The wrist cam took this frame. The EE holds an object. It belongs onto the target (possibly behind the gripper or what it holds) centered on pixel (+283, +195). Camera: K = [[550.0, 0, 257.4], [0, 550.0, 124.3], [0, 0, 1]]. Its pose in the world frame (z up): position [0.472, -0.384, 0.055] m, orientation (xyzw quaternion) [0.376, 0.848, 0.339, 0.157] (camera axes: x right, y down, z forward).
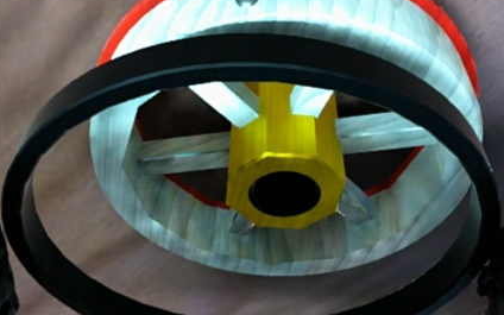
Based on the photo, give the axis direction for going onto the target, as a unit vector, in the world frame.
[0.00, 0.00, -1.00]
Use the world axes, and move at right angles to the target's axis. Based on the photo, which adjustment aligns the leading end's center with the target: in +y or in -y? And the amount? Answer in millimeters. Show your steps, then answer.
Move right ≈ 5.1 mm, along [-0.68, 0.74, 0.00]
Move away from the camera ≈ -0.1 mm, along [0.74, 0.68, 0.00]
y: 5.1 × 0.74 + -0.1 × 0.68 = 3.7 mm
=> 3.7 mm +y
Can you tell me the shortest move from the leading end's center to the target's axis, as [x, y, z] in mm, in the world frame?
[-3.6, 3.7, 0.0]
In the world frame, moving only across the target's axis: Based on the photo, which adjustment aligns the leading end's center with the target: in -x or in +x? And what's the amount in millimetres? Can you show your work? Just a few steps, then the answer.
Move right ≈ 5.1 mm, along [-0.68, 0.74, 0.00]
Move away from the camera ≈ -0.1 mm, along [0.74, 0.68, 0.00]
x: 5.1 × -0.68 + -0.1 × 0.74 = -3.5 mm
=> 3.5 mm -x
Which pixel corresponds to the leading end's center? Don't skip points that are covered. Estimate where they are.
[251, 221]
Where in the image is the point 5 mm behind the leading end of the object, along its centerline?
[251, 248]
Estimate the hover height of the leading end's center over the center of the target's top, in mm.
5.2
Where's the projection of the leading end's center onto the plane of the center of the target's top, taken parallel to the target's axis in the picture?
[252, 195]
